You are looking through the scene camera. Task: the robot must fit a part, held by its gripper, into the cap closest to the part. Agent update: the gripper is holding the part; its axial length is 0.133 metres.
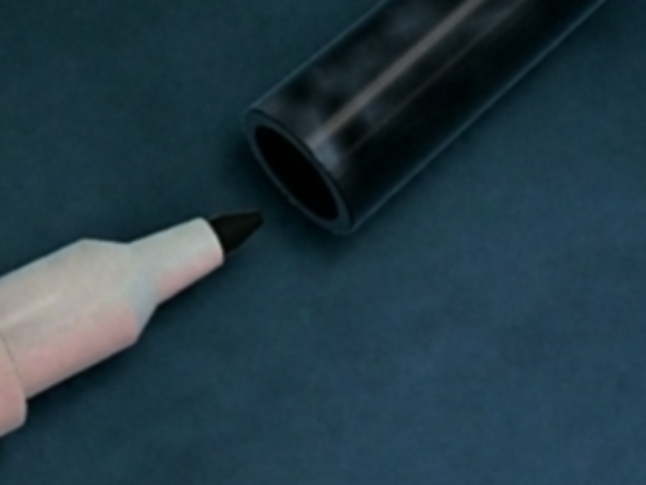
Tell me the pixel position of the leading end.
[259, 216]
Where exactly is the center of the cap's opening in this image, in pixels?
[296, 173]
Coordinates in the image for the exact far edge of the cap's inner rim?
[282, 184]
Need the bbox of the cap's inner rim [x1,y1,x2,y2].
[254, 125, 338, 220]
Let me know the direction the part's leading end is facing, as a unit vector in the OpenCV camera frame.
[0.85, -0.41, 0.33]
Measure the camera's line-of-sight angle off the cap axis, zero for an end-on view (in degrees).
73 deg
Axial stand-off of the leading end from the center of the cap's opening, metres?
0.0053 m
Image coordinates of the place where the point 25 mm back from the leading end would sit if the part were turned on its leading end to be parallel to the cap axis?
[77, 373]
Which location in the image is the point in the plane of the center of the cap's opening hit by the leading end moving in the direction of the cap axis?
[297, 184]
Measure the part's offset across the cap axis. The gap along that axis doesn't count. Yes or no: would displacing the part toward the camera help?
Yes
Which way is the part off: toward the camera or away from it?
Away from the camera, 2.1 mm.
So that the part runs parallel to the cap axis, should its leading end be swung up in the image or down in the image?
up
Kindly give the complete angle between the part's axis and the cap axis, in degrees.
14 deg
